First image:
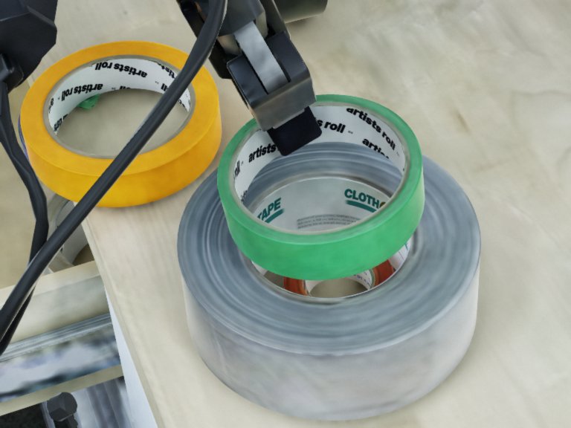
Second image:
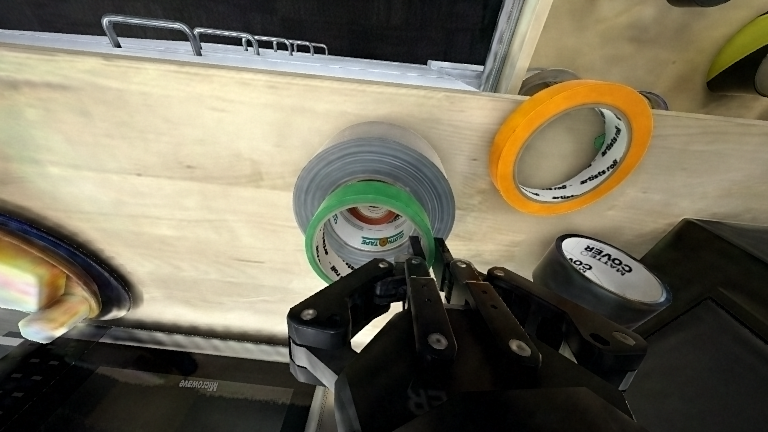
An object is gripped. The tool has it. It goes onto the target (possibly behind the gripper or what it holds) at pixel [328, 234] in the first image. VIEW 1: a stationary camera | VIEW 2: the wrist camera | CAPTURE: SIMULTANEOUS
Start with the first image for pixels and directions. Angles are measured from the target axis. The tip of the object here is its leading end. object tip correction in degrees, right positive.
-5
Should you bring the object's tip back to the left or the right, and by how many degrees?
The left, 5°
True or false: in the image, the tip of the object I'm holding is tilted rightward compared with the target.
True
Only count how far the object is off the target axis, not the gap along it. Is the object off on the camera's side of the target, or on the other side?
the other side
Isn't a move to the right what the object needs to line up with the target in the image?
Yes
